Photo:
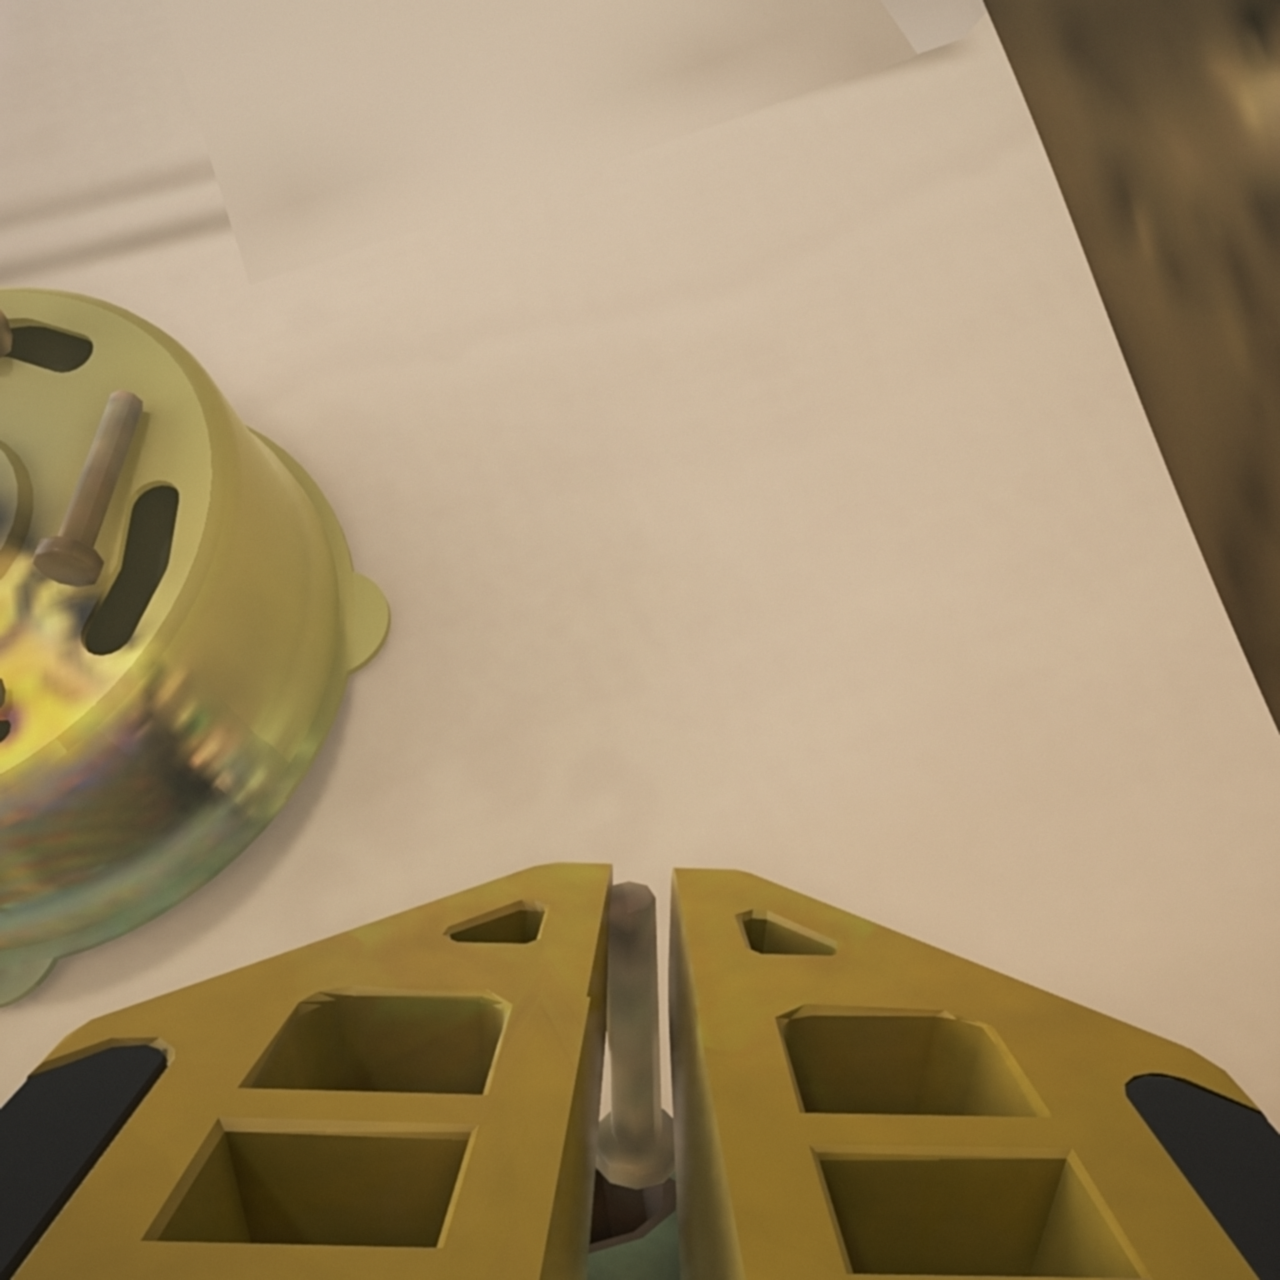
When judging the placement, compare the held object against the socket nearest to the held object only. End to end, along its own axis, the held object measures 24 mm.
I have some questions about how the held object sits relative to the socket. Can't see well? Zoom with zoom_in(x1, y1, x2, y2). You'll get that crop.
zoom_in(180, 570, 890, 1280)
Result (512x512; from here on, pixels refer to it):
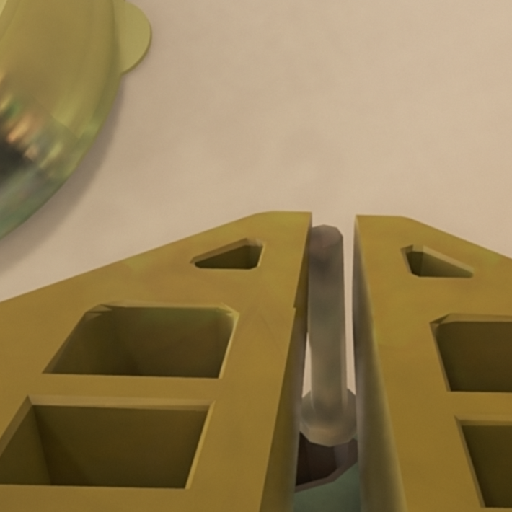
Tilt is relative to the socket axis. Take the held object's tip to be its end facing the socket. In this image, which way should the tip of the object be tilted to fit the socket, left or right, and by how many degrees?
Right, 4.6 degrees
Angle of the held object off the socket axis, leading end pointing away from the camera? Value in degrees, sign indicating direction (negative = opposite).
18.4
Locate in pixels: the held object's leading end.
[330, 422]
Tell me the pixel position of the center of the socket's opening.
[299, 457]
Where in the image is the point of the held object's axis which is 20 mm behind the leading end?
[324, 269]
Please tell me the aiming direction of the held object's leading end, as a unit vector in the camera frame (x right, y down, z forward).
[0.03, 0.91, 0.42]
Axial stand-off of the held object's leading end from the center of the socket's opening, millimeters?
3.5 mm
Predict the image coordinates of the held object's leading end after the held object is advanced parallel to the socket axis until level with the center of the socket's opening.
[334, 453]
